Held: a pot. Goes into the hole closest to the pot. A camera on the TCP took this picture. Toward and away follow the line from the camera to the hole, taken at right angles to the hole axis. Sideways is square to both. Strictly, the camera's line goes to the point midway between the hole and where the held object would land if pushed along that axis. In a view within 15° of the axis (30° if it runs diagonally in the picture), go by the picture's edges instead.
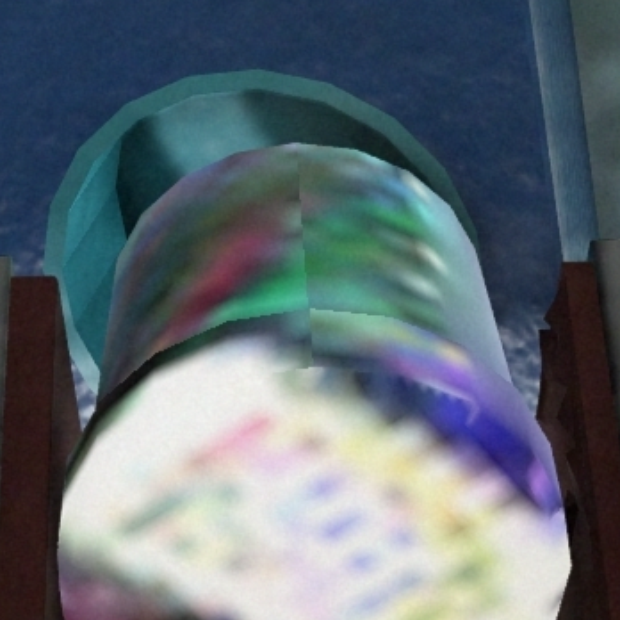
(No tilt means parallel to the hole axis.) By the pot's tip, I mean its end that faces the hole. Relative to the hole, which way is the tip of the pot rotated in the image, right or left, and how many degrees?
Left, 14 degrees
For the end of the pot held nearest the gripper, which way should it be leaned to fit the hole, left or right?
left
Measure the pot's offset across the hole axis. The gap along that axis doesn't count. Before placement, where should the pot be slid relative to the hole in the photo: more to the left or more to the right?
It should be slid more to the left.
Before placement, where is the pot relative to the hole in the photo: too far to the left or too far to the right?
It's too far to the right.
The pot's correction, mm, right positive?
-3.1 mm
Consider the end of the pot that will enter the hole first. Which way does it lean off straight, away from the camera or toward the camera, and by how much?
Toward the camera, 6°
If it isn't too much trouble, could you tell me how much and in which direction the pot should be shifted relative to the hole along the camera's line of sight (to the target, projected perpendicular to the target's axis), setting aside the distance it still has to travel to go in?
1.5 mm away from the camera
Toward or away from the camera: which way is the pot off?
Toward the camera
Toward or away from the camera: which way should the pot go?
Away from the camera
